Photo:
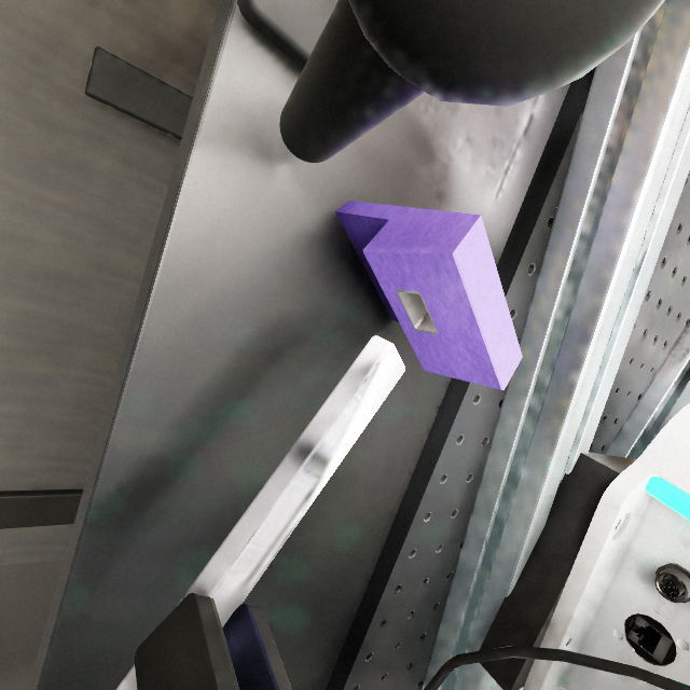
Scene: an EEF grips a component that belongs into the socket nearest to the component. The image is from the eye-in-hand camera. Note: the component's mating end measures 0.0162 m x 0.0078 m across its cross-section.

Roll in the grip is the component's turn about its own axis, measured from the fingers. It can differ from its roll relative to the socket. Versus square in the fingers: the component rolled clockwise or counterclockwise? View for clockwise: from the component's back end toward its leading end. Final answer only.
Clockwise
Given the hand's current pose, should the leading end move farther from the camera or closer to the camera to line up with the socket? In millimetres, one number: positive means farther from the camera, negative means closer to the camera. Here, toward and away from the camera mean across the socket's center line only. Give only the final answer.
-0.1
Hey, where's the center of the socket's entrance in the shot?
(417, 312)
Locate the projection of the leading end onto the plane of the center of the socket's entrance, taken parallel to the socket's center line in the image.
(418, 313)
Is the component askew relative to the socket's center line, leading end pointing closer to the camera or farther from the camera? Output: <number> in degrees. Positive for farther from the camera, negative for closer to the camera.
-12
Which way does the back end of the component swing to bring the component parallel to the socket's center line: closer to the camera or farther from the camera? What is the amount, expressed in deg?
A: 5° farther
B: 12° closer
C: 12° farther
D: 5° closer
B
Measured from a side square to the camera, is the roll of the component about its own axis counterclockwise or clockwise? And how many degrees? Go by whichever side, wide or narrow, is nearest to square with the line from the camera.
32° counterclockwise
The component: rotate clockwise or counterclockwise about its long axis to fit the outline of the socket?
Counterclockwise
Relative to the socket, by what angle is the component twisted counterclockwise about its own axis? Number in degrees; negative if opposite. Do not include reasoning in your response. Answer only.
-11
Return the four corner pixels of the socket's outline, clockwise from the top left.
(397, 291), (419, 294), (436, 332), (415, 328)
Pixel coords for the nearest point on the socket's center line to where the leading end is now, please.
(390, 348)
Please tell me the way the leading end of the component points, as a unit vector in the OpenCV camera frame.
[0.59, -0.79, 0.19]
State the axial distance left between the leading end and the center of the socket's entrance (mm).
16.4
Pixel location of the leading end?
(392, 349)
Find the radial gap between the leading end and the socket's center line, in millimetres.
0.5
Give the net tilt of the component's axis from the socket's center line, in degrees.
12
